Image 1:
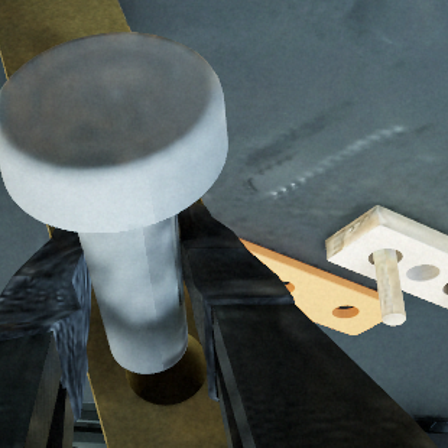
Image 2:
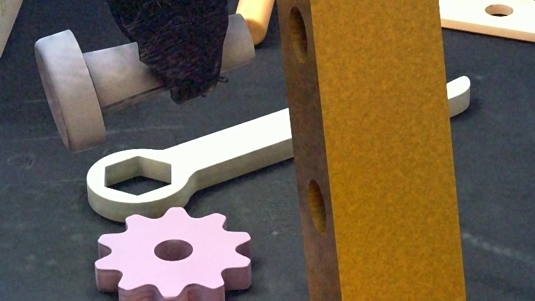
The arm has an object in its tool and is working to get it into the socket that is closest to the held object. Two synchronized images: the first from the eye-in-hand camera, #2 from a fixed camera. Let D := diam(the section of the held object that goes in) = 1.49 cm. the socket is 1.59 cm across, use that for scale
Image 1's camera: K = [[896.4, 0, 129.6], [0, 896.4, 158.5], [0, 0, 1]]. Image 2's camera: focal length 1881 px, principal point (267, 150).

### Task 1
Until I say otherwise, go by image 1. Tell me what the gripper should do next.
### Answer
Tilt the object's back end 9° nearer to the camera, pivoting on its leading end. Move the object 2.2 mm to the right and 2.3 mm further from the camera. Then guide it straight in.

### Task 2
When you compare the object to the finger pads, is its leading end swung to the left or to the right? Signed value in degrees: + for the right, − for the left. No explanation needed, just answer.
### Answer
2
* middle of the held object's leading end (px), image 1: (149, 341)
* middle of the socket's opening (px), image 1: (166, 365)
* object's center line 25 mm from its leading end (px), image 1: (131, 247)
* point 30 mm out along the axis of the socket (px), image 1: (152, 285)
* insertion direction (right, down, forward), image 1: [0.11, 0.62, 0.78]
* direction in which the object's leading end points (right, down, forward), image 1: [0.12, 0.73, 0.67]
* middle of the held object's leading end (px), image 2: (246, 37)
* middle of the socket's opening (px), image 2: (298, 34)
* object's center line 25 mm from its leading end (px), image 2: (160, 64)
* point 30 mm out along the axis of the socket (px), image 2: (193, 51)
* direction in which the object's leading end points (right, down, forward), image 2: [0.93, -0.30, 0.19]
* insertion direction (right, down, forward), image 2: [0.95, -0.17, 0.25]
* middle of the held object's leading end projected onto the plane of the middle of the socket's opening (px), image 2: (300, 28)
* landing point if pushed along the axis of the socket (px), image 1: (156, 379)

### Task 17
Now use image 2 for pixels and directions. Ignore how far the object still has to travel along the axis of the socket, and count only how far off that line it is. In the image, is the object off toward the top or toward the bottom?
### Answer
Top

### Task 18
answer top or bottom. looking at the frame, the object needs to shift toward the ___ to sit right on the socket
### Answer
bottom
